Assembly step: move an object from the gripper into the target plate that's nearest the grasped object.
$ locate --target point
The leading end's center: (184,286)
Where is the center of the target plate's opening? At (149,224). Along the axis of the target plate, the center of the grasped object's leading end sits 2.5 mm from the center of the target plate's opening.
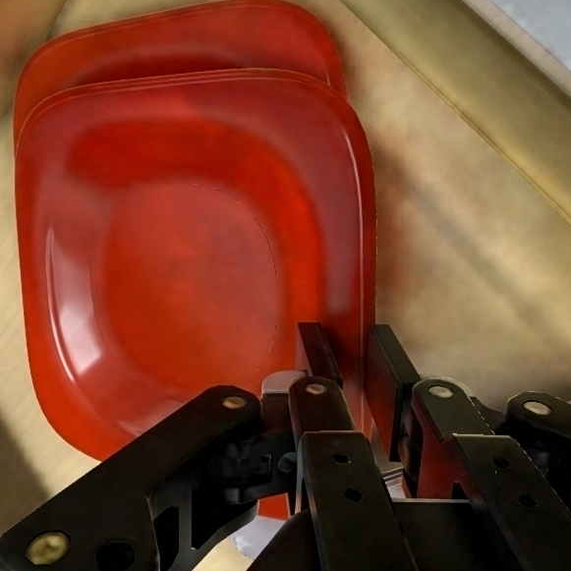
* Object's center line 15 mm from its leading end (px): (160,296)
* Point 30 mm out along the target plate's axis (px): (94,233)
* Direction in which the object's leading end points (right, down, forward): [0.49, -0.14, 0.86]
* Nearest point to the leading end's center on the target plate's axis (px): (145,225)
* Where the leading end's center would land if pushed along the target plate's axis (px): (188,285)
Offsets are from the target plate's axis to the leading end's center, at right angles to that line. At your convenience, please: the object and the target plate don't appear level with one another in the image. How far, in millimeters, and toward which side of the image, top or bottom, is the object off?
Toward the bottom, 26.6 mm
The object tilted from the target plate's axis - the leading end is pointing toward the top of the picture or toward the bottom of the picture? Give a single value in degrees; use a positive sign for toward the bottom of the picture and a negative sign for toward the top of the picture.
-1
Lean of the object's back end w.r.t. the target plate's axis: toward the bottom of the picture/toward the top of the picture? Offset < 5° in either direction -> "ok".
ok
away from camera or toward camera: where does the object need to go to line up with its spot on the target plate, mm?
away from camera, 10.7 mm
